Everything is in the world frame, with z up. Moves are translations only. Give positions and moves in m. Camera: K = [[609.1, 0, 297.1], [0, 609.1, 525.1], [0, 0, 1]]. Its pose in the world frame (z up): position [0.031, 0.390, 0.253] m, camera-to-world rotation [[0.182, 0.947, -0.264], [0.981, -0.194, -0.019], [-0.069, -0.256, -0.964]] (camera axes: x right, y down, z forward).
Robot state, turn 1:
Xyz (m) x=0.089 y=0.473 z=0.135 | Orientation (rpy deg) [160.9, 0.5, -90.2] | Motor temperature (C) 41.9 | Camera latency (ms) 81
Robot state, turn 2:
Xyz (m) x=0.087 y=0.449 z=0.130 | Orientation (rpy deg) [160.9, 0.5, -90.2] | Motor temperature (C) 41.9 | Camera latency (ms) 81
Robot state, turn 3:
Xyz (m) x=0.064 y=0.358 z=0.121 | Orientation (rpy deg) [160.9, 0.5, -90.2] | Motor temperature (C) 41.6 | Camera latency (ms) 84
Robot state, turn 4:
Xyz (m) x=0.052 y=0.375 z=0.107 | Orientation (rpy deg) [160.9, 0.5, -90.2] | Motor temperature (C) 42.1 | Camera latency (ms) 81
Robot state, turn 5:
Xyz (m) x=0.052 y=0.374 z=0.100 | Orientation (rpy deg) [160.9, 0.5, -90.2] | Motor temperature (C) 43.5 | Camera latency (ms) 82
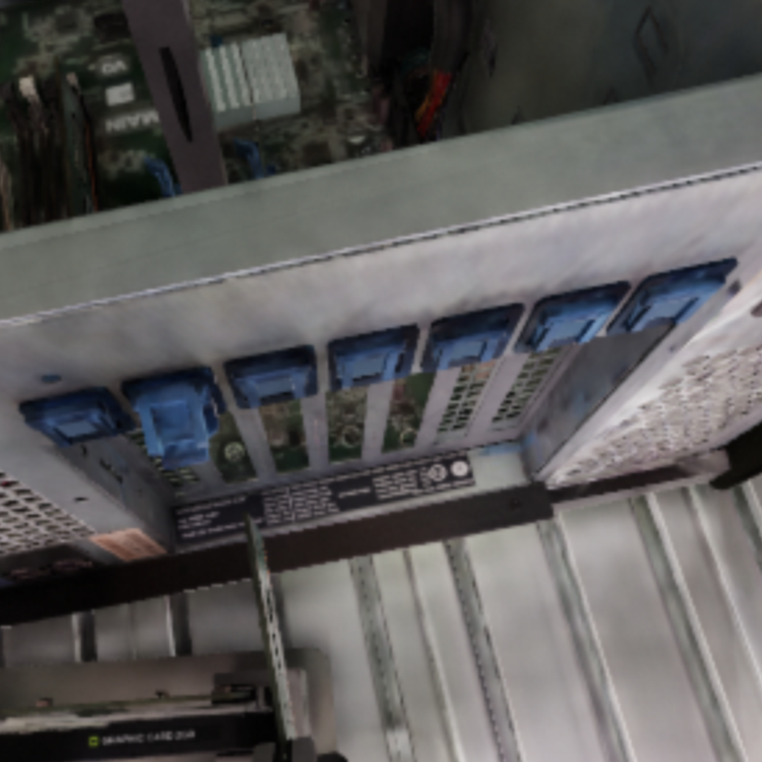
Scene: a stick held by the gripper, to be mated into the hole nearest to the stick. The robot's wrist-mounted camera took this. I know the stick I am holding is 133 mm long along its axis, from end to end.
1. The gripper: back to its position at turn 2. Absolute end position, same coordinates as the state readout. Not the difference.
x=0.087 y=0.449 z=0.130

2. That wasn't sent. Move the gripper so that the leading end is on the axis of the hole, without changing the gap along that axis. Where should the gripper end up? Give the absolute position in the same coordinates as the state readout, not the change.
x=0.052 y=0.375 z=0.119
